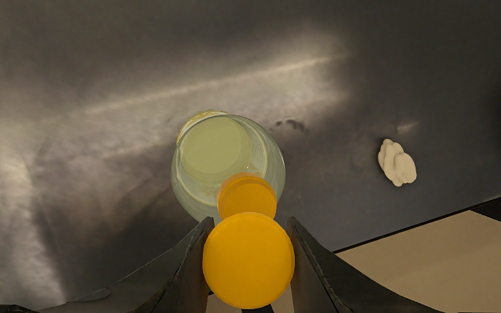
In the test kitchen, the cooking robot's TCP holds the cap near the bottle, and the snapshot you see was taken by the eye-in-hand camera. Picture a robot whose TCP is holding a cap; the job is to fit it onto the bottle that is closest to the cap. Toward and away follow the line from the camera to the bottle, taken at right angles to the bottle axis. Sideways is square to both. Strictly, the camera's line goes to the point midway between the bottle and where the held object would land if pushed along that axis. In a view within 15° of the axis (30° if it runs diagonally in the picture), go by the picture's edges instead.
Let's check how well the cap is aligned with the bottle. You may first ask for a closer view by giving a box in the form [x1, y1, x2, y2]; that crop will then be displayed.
[140, 143, 310, 313]
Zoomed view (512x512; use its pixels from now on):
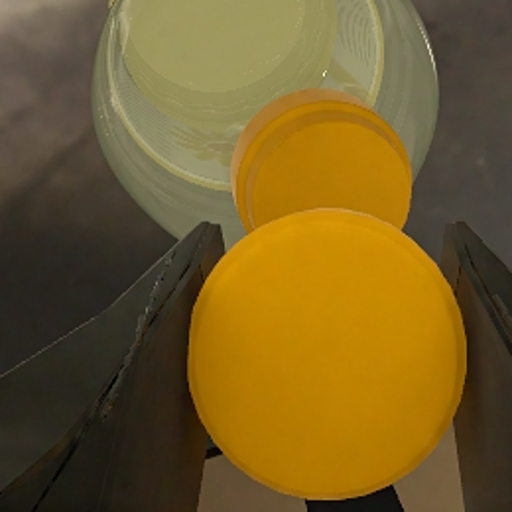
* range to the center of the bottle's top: 16.7 cm
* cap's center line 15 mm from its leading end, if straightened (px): (354, 393)

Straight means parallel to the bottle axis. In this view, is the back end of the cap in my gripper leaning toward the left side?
Yes

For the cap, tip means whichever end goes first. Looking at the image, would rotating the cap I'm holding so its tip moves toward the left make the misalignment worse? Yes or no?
No
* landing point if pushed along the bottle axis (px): (287, 237)

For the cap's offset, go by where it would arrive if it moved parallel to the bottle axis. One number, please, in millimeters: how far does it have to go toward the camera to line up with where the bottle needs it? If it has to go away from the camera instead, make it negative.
+2.0 mm
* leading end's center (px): (329, 335)
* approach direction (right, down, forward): [-0.19, -0.16, 0.97]
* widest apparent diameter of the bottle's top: 164 px
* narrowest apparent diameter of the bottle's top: 153 px
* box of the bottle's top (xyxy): [252, 121, 411, 278]
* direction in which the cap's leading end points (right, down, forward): [0.03, 0.15, 0.99]
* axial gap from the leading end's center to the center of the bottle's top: 36.1 mm
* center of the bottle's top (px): (333, 200)

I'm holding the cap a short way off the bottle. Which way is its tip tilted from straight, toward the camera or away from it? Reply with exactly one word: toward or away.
away

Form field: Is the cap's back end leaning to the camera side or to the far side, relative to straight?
The back end leans 22.0° to the camera side.
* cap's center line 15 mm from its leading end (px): (325, 353)
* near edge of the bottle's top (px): (297, 130)
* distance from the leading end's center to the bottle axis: 9.7 mm
